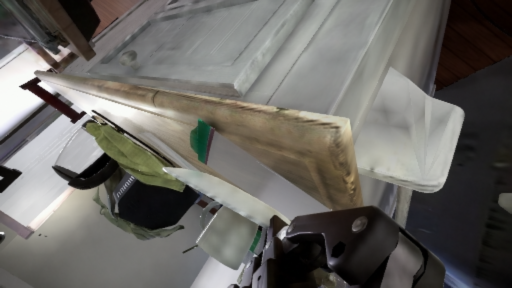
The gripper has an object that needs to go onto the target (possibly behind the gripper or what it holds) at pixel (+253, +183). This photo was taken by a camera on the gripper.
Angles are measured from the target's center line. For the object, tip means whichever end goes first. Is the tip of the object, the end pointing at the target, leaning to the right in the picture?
No

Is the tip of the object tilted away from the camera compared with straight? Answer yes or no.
no

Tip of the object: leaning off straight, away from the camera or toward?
Toward
